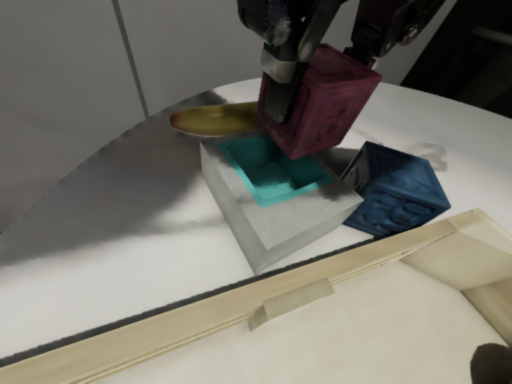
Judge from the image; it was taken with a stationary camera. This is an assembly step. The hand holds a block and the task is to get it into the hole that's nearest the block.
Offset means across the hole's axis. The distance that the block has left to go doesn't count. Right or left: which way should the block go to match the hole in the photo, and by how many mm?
Left, 8.3 mm
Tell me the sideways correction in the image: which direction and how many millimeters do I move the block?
Left, 8.3 mm
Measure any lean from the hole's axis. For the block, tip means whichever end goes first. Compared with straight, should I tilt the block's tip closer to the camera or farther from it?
Closer to the camera.
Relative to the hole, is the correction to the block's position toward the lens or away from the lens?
Toward the lens
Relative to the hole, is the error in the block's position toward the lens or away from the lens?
Away from the lens
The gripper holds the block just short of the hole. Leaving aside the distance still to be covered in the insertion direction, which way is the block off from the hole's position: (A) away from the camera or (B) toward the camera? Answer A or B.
A
